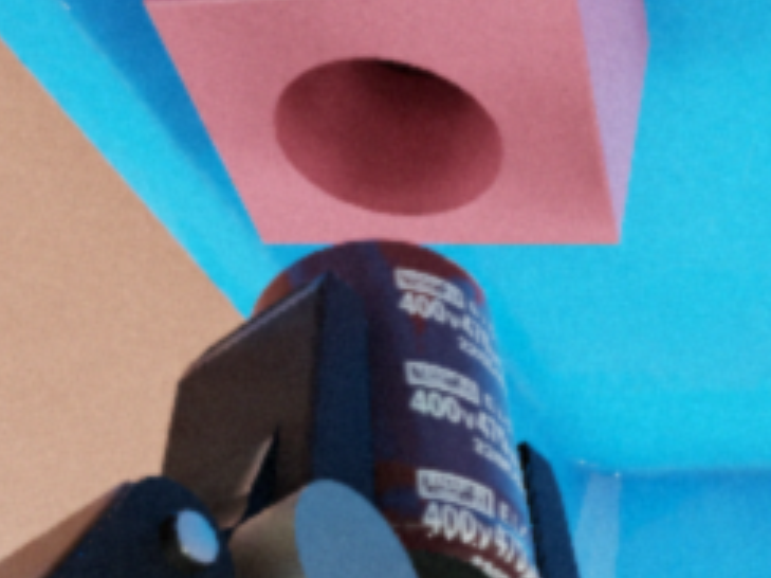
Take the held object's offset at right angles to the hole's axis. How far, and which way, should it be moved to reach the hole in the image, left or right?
4.0 mm left

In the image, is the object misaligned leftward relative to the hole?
No

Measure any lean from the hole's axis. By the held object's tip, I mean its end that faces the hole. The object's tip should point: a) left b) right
b

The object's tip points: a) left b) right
a

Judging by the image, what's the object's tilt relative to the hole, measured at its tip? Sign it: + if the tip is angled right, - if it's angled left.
-12°

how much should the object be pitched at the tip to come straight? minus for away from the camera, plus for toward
+18°
